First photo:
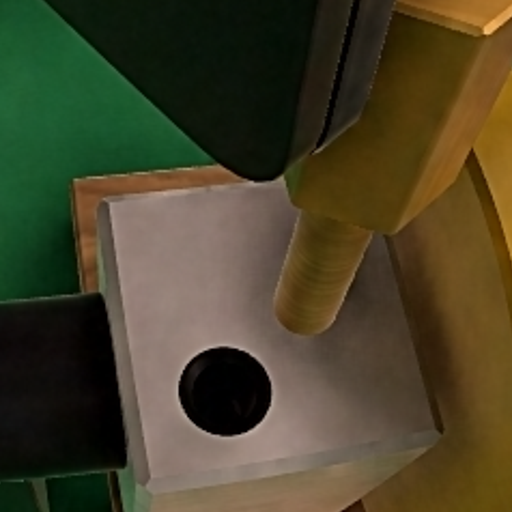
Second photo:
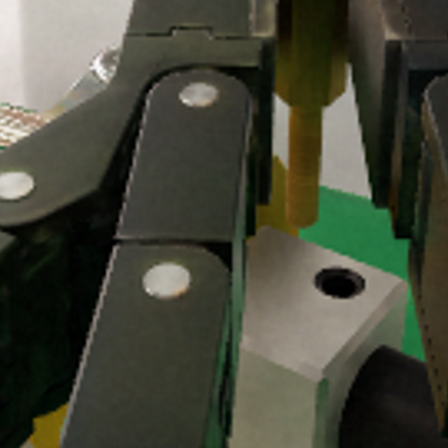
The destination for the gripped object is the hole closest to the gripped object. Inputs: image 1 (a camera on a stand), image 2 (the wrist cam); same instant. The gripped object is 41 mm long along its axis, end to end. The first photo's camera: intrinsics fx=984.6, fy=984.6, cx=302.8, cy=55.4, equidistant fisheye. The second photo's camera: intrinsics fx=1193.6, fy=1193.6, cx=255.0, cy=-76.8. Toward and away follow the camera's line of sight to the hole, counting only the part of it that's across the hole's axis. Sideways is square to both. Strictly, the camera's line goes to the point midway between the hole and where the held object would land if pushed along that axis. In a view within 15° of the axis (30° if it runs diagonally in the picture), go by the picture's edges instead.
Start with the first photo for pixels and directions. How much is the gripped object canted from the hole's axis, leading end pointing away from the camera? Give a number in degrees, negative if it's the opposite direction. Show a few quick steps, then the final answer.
Leading end at [303, 309]
30 mm back along its center line: [387, 81]
If it were straight, that would be at [403, 110]
The difference has a component of 20.9 px away from the camera
At about 15.58 px/mm, that's 20.9 / 15.58 = 1.3 mm
Its back end leans asin(1.3 / 30) = 2° that way, so its leading end points towards the camera
Answer: -2

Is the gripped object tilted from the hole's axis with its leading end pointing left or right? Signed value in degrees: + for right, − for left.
3

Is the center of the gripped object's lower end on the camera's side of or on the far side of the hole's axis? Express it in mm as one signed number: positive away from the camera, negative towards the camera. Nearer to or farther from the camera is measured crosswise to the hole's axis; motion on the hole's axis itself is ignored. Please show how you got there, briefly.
The first photo: leading end at [303, 309], hole at [225, 391]
The second photo: leading end at [301, 221], hole at [339, 282]
Let g be the gap along the axis, d the offset away from the first photo's camera, and s the offset to the right in the first photo
s ≈ 3.0 mm
In the first photo it looks 8.1 mm out along the axis: 0.28 g + 0.96 d - 0.06 s = 8.1
In the second photo it looks 8.2 mm out along the axis: 0.81 g - 0.29 d + 0.5 s = 8.2
Solving: g = 10.3 mm, d = 5.6 mm
Answer: 5.6
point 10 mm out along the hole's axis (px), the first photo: [238, 357]
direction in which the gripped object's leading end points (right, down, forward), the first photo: [-0.15, 0.61, 0.78]
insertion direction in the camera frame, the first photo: [-0.17, 0.56, 0.81]
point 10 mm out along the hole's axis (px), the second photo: [344, 226]
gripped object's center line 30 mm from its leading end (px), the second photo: [309, 47]
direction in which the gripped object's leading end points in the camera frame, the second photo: [-0.02, 0.92, 0.38]
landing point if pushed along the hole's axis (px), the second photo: [297, 278]
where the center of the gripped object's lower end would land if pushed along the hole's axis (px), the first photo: [283, 349]
